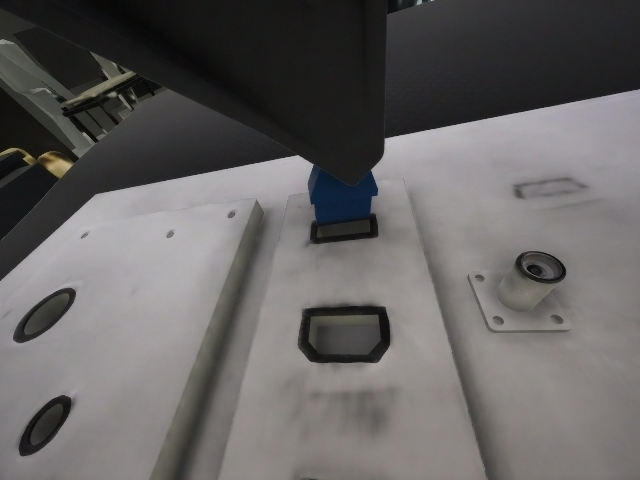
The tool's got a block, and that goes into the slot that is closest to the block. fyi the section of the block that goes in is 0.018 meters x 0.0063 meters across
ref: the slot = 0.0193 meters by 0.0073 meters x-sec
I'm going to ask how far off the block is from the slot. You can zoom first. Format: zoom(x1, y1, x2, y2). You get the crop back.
zoom(280, 160, 390, 270)
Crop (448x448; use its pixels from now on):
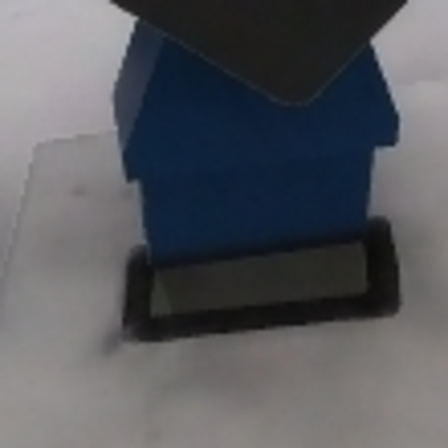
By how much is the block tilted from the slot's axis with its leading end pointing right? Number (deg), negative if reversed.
-10
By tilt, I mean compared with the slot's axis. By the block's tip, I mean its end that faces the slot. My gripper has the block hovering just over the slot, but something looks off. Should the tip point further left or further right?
Further right.
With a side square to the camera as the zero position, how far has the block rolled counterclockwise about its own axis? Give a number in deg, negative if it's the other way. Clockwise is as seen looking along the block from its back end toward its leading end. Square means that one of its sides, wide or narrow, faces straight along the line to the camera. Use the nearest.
+11
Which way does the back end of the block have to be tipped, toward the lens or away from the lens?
Toward the lens
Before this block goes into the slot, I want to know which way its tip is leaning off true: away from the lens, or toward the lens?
Toward the lens
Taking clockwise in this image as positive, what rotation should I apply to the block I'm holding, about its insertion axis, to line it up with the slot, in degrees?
+12°
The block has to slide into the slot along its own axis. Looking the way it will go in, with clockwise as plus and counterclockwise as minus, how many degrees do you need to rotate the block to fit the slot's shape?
+12°
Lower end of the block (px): (251, 233)
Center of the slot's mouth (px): (255, 275)
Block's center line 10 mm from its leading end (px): (250, 132)
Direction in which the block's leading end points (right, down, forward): [0.07, 0.72, 0.69]
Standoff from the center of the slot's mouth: 4.5 mm
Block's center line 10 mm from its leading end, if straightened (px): (230, 141)
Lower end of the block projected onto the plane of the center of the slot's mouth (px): (260, 269)
